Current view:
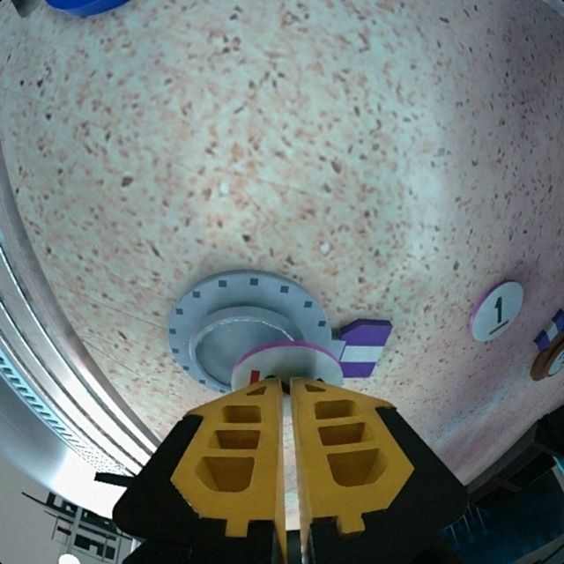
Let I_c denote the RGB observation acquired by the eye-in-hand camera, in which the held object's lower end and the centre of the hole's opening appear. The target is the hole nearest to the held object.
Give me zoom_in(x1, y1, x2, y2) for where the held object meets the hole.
zoom_in(190, 210, 470, 490)
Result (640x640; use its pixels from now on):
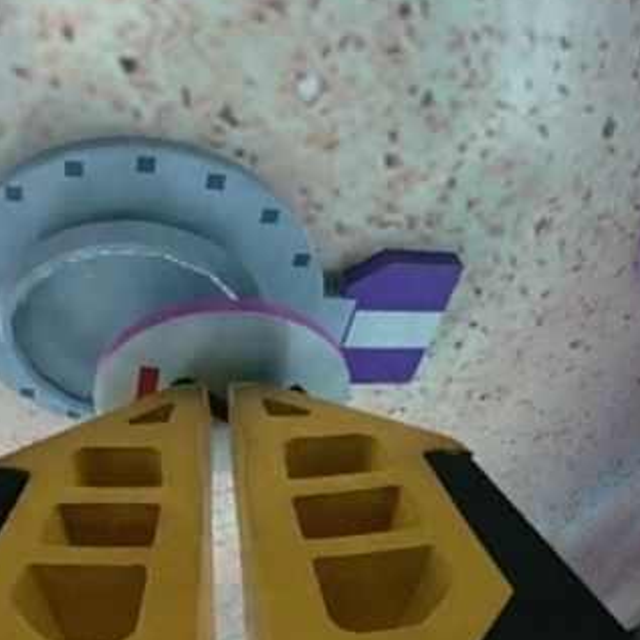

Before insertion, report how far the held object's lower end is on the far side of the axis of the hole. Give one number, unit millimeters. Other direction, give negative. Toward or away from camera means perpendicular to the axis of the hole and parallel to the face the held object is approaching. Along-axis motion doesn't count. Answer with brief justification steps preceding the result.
Leading end at [221, 389], hole at [130, 346]
Gap along the axis ≈ 13.1 mm
Pushed straight in, it lands at [216, 332]
Its miss has a component of 13.8 px to the near side
Scale that way ≈ 3.93 px/mm
Offset = 13.8 / 3.93 = 3.5 mm
Final answer: -3.5

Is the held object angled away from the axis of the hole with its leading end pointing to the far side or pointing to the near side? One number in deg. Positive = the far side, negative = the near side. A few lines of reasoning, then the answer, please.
If it were straight, the held object would be seen about 50° from end-on
It's seen about 50° from end-on
Its tail end leans 50 - 50 = 0°
Final answer: 0
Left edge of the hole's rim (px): [14, 343]
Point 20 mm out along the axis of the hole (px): [125, 437]
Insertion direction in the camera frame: [-0.05, -0.49, 0.87]
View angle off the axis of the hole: 46°
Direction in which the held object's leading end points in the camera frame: [-0.04, -0.49, 0.87]
